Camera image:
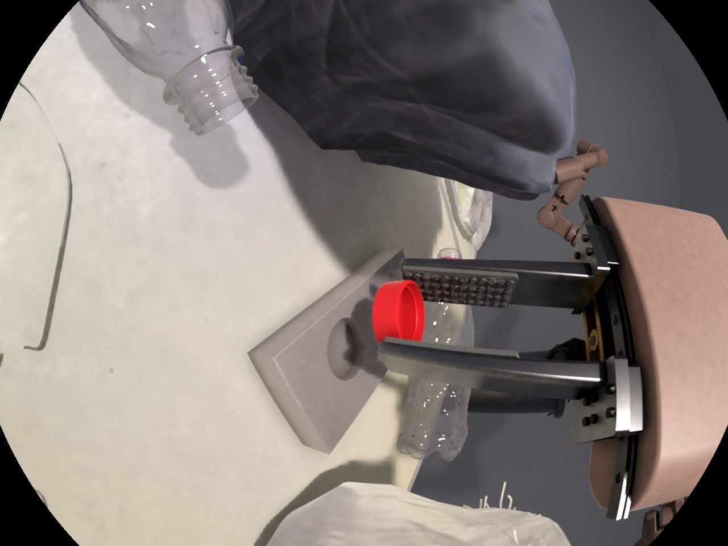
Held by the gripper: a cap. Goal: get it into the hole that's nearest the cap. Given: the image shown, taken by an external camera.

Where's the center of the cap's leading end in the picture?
(388, 316)
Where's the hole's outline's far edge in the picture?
(365, 348)
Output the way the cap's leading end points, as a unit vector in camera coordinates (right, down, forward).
[-0.84, 0.09, 0.54]
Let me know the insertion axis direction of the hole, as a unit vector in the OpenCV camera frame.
[-0.84, 0.11, 0.54]
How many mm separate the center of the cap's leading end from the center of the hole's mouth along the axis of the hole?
23.3 mm
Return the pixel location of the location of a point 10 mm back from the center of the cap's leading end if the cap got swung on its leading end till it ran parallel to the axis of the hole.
(409, 315)
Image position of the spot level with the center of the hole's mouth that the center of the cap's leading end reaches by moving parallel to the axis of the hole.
(346, 317)
